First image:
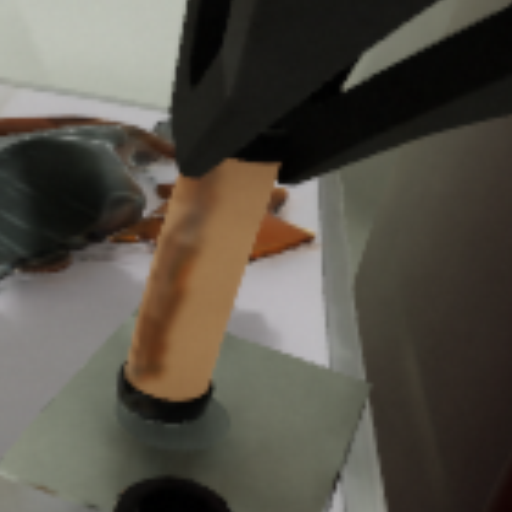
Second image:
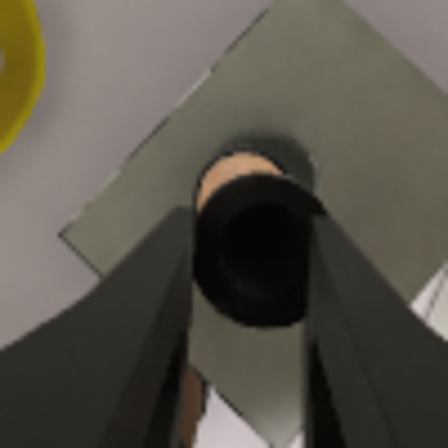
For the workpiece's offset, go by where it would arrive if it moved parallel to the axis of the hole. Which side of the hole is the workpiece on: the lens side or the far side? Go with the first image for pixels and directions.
the lens side

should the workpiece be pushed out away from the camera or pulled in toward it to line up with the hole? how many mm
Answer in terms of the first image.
pushed out away from the camera, 2 mm

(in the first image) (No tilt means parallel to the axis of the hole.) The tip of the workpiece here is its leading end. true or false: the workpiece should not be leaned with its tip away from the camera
false

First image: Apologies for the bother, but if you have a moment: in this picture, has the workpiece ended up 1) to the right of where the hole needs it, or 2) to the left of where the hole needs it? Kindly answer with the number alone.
2

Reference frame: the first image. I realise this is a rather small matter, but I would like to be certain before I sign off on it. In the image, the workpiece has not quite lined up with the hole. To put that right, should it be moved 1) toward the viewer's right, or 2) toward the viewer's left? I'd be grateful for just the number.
1

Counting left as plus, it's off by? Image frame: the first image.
3 mm
